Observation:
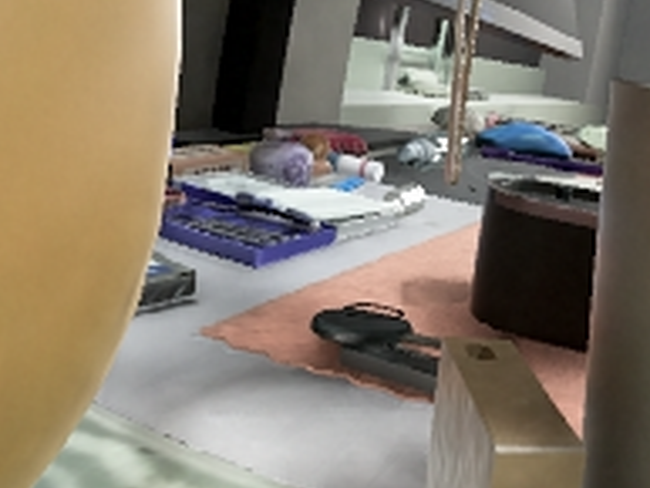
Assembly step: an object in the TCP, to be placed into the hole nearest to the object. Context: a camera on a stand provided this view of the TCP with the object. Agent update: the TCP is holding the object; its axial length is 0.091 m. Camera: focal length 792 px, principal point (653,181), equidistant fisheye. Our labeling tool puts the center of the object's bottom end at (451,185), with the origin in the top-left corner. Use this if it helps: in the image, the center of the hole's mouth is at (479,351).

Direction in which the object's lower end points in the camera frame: [-0.05, 0.99, -0.11]
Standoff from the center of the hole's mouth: 28.6 mm
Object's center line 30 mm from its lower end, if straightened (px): (480,19)
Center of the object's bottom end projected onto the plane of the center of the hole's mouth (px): (430,334)
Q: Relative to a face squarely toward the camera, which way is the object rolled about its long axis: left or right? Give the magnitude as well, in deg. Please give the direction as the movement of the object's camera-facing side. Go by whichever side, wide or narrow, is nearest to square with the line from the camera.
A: Hard to tell from this view: probably between 8 degrees left and 38 degrees right. I'd look again from closer, or from another side.
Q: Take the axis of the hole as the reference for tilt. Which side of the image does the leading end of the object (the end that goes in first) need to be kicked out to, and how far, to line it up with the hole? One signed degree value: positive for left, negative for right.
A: 5°
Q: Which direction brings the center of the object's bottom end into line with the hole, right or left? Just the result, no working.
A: Right
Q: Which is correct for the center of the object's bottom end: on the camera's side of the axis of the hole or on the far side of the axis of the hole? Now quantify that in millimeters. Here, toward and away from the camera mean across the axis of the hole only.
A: Far side, 5.3 mm
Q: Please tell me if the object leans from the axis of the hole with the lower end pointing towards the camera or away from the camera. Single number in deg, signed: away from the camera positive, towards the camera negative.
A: -14
